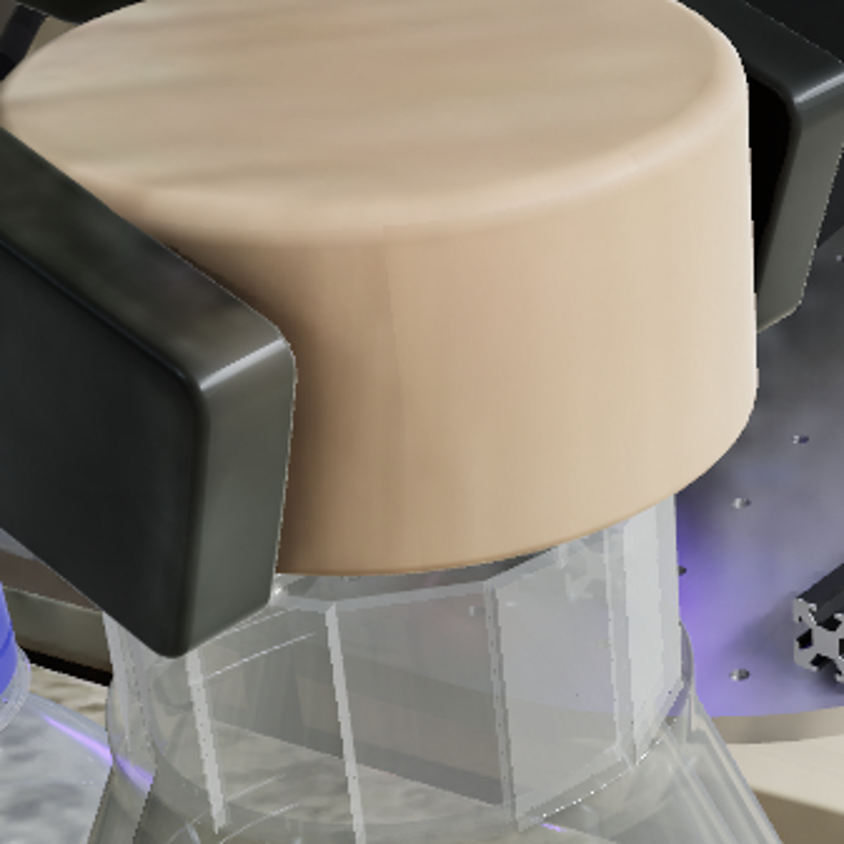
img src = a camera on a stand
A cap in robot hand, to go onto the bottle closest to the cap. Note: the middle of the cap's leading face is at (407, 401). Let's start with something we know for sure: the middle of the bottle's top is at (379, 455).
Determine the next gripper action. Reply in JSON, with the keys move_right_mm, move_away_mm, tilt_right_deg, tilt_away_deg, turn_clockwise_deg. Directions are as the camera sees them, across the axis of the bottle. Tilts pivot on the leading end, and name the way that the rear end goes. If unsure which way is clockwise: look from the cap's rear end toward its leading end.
{"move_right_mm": -2.3, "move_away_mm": 5.5, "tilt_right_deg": 0, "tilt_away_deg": -1, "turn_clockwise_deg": 0}
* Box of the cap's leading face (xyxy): [44, 259, 757, 582]
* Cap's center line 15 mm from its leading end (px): (382, 190)
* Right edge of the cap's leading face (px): (752, 366)
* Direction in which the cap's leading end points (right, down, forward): [0.01, 0.85, 0.52]

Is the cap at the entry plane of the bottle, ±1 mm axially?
No
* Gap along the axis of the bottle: 7 mm
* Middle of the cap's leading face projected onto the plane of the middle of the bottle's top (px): (417, 490)
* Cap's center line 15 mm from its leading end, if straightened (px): (384, 191)
